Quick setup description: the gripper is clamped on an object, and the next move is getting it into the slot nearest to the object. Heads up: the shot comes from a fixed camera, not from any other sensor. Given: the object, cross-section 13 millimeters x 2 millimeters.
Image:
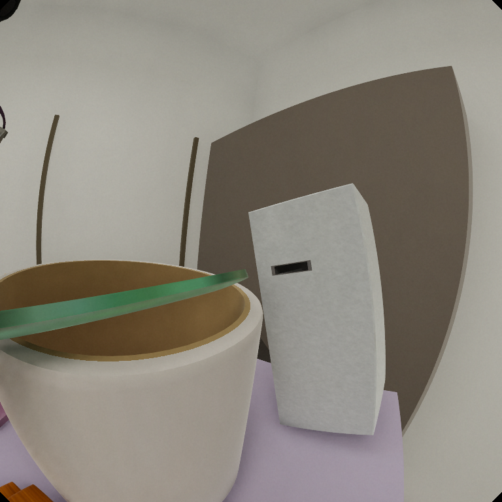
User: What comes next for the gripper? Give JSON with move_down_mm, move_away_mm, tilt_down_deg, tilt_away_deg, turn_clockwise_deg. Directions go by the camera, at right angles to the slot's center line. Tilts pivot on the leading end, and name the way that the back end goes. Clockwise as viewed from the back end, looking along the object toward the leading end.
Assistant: {"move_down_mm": 0.1, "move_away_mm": -0.4, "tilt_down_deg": -2, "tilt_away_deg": 0, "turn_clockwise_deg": 14}
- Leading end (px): [236, 279]
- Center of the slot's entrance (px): [290, 268]
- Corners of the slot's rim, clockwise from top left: [274, 266], [306, 261], [308, 270], [275, 274]
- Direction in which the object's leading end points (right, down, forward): [0.54, -0.05, 0.84]
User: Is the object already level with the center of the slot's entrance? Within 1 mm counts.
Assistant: No
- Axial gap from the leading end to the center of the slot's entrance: 34.3 mm
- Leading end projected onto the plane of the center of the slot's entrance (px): [289, 268]
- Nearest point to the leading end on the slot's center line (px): [238, 279]
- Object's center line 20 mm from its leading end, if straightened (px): [179, 290]
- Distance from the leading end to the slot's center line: 0.5 mm
